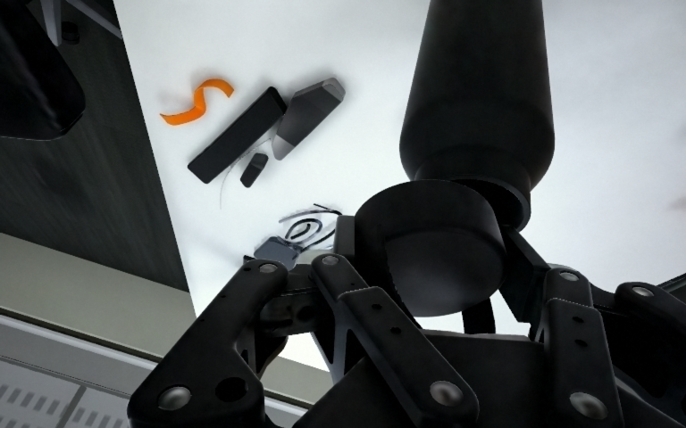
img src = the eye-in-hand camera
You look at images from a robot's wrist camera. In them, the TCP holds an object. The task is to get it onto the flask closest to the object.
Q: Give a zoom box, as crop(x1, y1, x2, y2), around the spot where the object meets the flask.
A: crop(230, 60, 540, 370)
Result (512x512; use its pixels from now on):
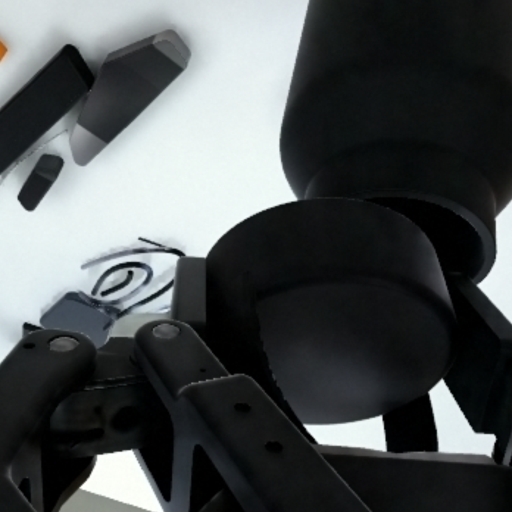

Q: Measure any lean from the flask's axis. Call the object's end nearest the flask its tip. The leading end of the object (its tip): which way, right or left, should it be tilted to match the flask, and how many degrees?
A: Right, 12°

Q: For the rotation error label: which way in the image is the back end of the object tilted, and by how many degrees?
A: Right, 12°

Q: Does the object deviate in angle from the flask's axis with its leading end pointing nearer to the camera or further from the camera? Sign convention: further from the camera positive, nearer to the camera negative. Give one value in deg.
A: 7

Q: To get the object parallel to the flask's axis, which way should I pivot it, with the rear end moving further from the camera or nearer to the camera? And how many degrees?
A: 7° further

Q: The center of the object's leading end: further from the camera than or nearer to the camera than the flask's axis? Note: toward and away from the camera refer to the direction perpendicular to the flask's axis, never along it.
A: nearer

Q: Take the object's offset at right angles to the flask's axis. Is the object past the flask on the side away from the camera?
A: No

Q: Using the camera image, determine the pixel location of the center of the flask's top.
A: [392, 254]

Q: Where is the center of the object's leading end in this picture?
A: [315, 285]

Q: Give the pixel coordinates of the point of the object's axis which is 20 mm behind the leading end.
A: [323, 348]

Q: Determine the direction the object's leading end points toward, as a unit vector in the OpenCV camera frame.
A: [0.04, -0.71, 0.70]

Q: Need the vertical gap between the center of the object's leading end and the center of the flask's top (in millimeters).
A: 19.0

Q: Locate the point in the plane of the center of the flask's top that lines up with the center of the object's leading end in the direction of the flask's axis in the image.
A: [324, 228]

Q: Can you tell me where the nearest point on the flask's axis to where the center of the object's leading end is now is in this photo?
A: [388, 312]

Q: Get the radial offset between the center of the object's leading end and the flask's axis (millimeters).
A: 20.5
